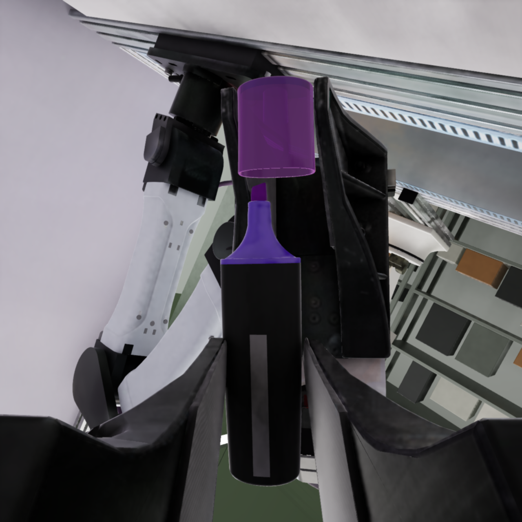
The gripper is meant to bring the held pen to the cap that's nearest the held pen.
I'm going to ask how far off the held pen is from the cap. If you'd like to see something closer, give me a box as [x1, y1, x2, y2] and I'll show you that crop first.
[170, 90, 380, 300]
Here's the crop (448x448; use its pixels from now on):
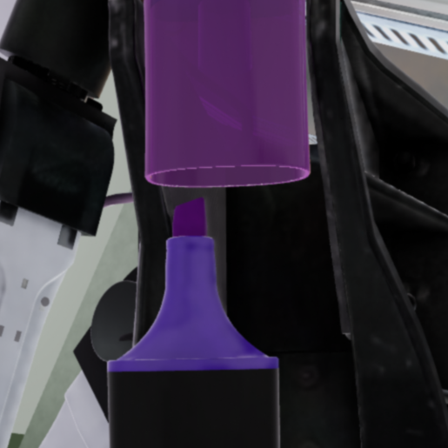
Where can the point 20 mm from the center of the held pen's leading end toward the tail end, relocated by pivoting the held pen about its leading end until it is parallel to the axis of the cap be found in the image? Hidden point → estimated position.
(192, 322)
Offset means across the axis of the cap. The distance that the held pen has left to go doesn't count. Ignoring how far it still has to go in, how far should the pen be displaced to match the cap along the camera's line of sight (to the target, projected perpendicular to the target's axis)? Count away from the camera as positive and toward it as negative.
+2.9 mm
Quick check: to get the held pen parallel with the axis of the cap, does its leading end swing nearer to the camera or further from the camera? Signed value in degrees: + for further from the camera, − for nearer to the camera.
0
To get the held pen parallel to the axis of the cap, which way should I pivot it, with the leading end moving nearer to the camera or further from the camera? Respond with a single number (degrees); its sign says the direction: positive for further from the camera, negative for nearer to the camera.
0
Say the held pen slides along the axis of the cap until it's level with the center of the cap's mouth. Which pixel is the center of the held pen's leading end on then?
(189, 174)
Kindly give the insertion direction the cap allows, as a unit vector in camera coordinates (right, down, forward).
[-0.02, -1.00, 0.00]
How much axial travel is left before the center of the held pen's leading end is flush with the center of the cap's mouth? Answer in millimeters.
3.8 mm
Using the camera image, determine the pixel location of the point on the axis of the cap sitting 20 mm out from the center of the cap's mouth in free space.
(229, 298)
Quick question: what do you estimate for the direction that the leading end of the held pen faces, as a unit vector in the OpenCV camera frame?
[-0.02, -1.00, 0.00]
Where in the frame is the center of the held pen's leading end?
(189, 197)
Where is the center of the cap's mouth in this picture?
(227, 176)
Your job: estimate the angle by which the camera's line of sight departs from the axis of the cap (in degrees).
78 degrees
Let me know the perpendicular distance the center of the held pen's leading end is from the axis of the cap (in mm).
6.8 mm
